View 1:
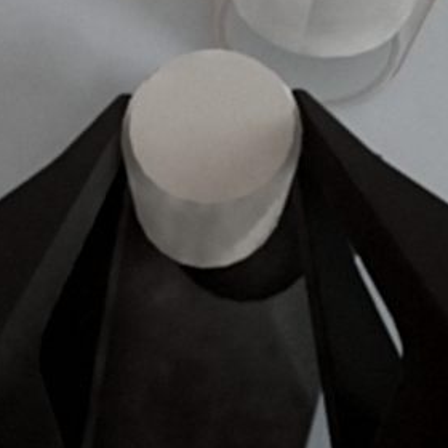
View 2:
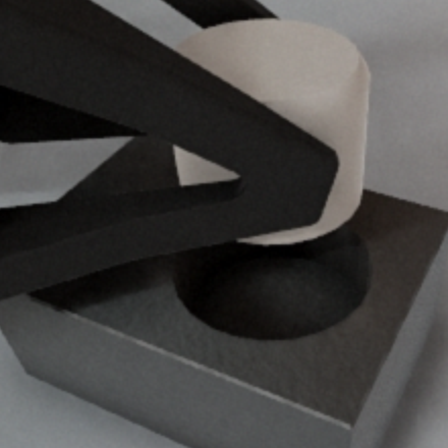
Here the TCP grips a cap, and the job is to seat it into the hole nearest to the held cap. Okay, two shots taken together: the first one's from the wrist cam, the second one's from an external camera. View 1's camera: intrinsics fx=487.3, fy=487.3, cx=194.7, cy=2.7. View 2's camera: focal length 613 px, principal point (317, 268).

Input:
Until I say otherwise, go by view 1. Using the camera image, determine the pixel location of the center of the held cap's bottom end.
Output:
(209, 181)
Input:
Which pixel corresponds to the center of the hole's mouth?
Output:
(243, 206)
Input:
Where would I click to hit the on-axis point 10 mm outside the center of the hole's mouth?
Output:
(246, 190)
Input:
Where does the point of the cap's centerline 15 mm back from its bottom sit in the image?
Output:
(210, 152)
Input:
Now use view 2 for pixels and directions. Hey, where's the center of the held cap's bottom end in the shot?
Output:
(272, 187)
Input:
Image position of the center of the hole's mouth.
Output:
(272, 265)
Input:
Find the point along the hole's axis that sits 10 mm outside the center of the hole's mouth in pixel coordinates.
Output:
(269, 230)
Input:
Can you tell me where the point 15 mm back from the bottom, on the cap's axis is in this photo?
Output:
(267, 124)
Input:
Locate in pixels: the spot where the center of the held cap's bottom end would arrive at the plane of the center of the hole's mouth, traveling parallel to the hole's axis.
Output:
(276, 237)
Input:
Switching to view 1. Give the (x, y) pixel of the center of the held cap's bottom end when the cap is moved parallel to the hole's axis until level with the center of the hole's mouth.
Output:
(208, 203)
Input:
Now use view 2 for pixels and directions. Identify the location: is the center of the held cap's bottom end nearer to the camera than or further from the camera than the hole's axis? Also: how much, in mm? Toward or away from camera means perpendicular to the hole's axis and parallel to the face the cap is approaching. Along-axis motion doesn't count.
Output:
9 mm further
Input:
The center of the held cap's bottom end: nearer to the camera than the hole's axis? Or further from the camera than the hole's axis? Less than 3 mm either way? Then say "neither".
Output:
Further
